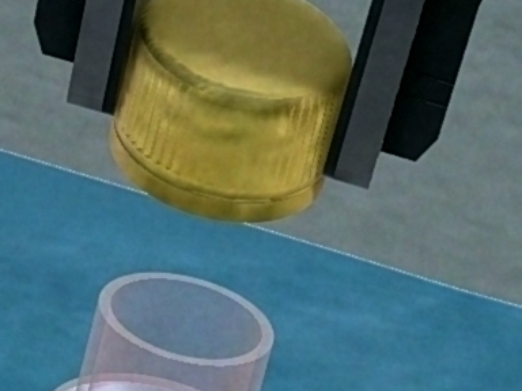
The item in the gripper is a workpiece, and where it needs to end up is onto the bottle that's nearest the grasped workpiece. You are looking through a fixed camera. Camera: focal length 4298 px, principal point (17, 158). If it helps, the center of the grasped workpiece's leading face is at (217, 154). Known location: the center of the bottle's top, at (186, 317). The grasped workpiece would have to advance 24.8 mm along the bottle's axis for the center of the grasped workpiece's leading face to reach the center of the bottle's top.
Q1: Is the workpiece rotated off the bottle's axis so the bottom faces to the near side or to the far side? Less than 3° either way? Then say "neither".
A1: far side

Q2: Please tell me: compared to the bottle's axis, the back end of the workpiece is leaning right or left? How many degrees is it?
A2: left, 1°

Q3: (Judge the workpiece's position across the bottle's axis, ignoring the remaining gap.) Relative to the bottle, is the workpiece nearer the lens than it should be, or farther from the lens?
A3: Farther

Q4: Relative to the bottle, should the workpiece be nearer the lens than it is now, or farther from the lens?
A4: Nearer

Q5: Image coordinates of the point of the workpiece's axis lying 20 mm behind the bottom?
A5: (246, 37)

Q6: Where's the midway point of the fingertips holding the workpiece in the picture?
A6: (240, 73)

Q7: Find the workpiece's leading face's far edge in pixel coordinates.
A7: (234, 94)

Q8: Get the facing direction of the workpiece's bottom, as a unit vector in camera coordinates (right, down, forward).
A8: [-0.17, 0.79, 0.58]

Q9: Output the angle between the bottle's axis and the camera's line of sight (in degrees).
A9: 62°

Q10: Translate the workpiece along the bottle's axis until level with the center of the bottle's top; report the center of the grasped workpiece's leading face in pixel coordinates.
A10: (175, 307)

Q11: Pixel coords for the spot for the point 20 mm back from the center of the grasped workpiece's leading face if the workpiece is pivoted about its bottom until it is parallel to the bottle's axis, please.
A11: (252, 27)
